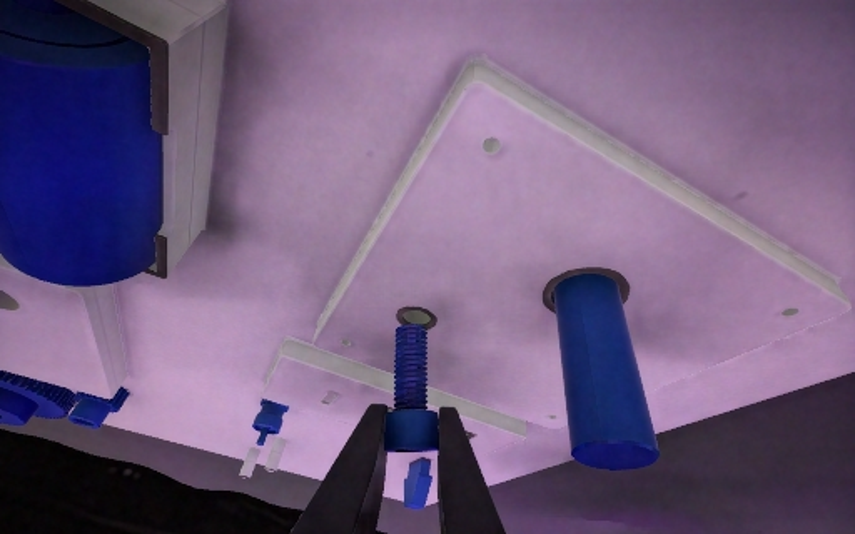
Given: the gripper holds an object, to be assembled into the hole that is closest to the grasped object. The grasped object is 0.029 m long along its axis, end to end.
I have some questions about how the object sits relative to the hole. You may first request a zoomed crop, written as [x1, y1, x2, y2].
[220, 160, 550, 490]
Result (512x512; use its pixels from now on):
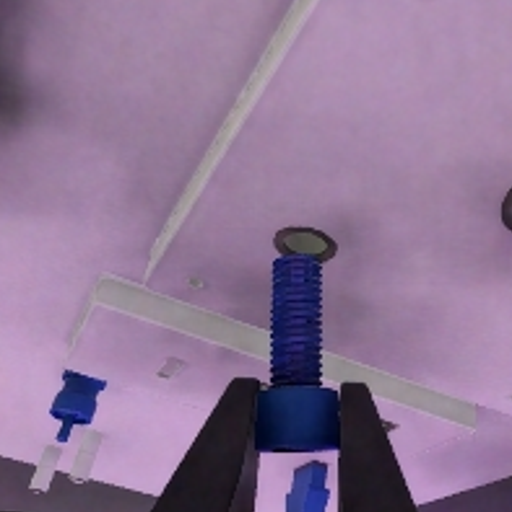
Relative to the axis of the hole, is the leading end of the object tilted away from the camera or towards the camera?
Towards
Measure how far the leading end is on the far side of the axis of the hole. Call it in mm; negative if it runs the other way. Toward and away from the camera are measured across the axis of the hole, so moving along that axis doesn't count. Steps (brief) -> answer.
Leading end at x=297, y=262, hole at x=305, y=245
Gap along the axis ≈ 14.0 mm
Pushed straight in, it lands at x=308, y=197
Its miss has a component of 47.7 px towards the camera
Scale that way ≈ 3.13 px/mm
Offset = 47.7 / 3.13 = 15.2 mm
Answer: -15.2
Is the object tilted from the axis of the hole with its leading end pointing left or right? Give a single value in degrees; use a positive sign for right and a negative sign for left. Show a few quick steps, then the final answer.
Leading end at x=297, y=262
20 mm back along its center line: x=298, y=389
If it were straight, that would be at x=276, y=378
The difference has a component of 23.9 px right
At about 6.77 px/mm, that's 23.9 / 6.77 = 3.5 mm
Its rear end leans asin(3.5 / 20) = 10° that way, so its leading end points left
Answer: -10
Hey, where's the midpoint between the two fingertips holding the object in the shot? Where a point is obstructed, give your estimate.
x=309, y=387
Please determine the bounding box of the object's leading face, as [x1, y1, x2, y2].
[272, 254, 322, 270]
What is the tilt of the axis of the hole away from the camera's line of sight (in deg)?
56
